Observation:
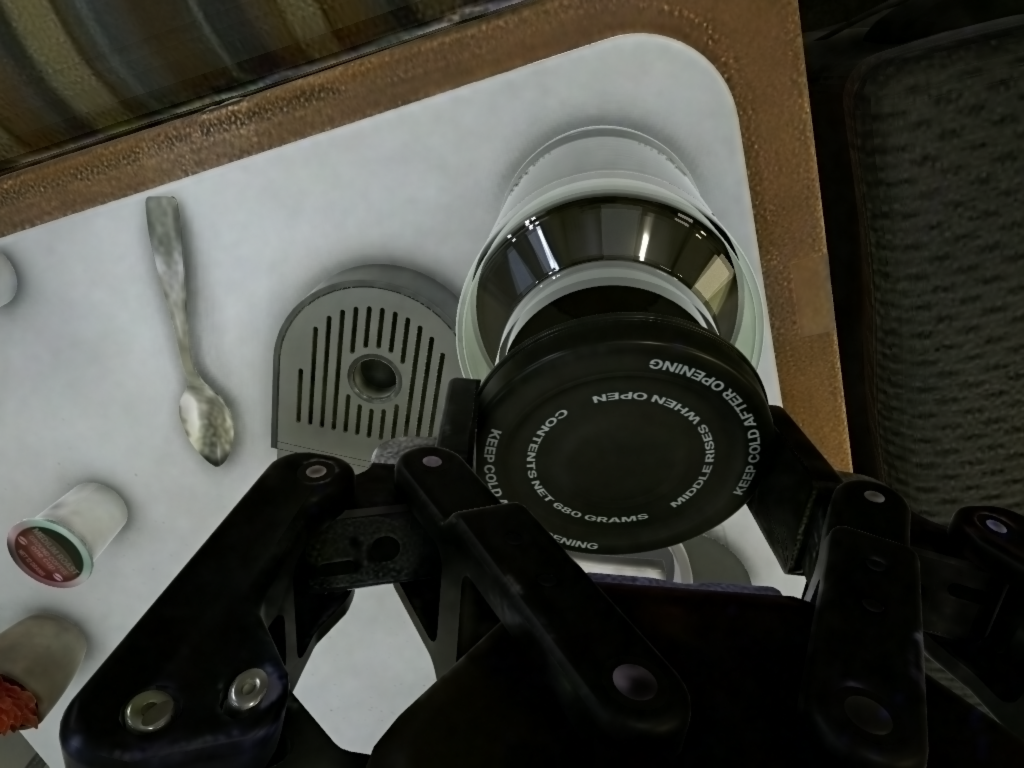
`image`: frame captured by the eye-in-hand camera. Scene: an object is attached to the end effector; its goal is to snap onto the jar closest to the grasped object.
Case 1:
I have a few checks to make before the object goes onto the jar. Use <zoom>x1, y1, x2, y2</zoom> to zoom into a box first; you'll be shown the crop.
<zoom>280, 180, 830, 730</zoom>
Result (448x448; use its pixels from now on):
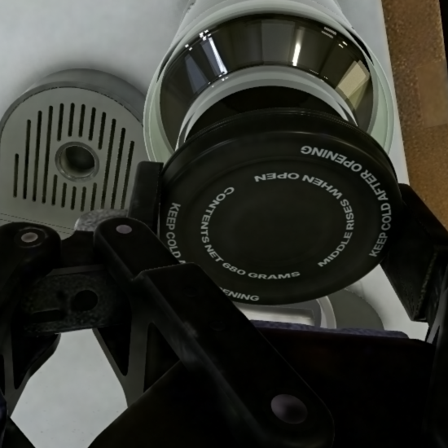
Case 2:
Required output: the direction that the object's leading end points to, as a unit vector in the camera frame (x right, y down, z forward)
[0.02, -0.64, 0.77]
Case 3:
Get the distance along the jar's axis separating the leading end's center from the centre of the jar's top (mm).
21.5 mm
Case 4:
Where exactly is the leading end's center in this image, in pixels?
(273, 206)
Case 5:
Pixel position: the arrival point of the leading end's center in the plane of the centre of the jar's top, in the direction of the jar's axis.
(270, 172)
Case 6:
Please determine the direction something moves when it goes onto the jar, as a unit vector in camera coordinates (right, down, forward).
[0.10, -0.44, 0.89]
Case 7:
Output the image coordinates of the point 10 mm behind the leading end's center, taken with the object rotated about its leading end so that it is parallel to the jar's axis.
(274, 225)
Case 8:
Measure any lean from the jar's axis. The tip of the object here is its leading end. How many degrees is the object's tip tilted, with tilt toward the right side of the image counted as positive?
-3°
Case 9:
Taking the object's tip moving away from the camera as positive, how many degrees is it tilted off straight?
-14°
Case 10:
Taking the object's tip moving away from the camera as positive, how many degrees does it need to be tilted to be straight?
14°
